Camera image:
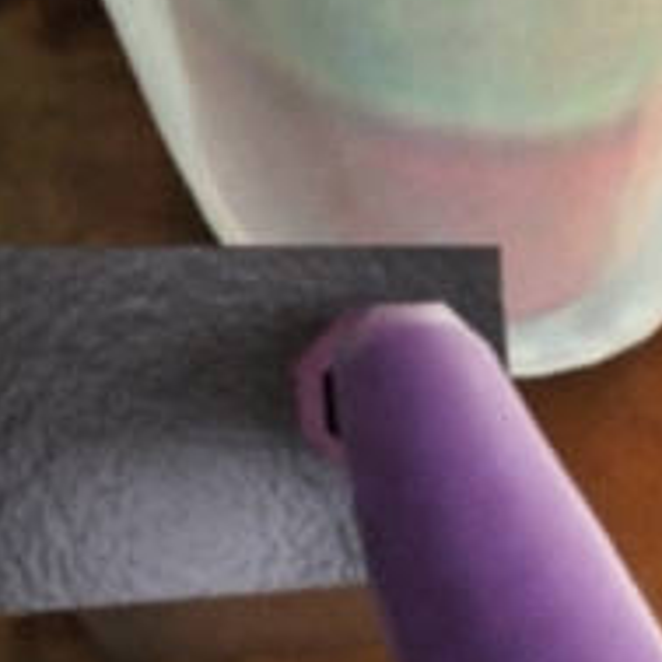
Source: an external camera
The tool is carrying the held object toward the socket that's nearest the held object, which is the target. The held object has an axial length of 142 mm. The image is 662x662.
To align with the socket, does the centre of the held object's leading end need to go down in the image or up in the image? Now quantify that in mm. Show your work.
Leading end at (413, 378), socket at (382, 395)
Gap along the axis ≈ 2.9 mm
Pushed straight in, it lands at (414, 380)
Its miss has a component of 15.4 px up in the image
Scale that way ≈ 12.32 px/mm
Offset = 15.4 / 12.32 = 1.2 mm
=> 1.2 mm down
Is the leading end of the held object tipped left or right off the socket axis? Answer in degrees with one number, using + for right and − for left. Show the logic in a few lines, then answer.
Leading end at (413, 378)
30 mm back along its center line: (487, 565)
If it were straight, that would be at (405, 352)
The difference has a component of 76.7 px right
At about 19.6 px/mm, that's 76.7 / 19.6 = 3.9 mm
Its tail end leans asin(3.9 / 30) = 7° that way, so its leading end points left
=> -7
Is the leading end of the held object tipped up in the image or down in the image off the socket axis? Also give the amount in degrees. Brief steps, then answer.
Leading end at (413, 378)
30 mm back along its center line: (487, 565)
If it were straight, that would be at (405, 352)
The difference has a component of 215.2 px down in the image
At about 19.06 px/mm, that's 215.2 / 19.06 = 11.3 mm
Its tail end leans asin(11.3 / 30) = 22° that way, so its leading end points up in the image
=> 22° up
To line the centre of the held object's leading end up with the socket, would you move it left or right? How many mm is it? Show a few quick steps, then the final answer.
Leading end at (413, 378), socket at (382, 395)
Gap along the axis ≈ 2.9 mm
Pushed straight in, it lands at (414, 380)
Its miss has a component of 32.2 px right
Scale that way ≈ 12.71 px/mm
Offset = 32.2 / 12.71 = 2.5 mm
=> 2.5 mm left
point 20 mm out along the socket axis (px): (368, 386)
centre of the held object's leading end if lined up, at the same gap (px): (380, 394)
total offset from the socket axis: 2.8 mm
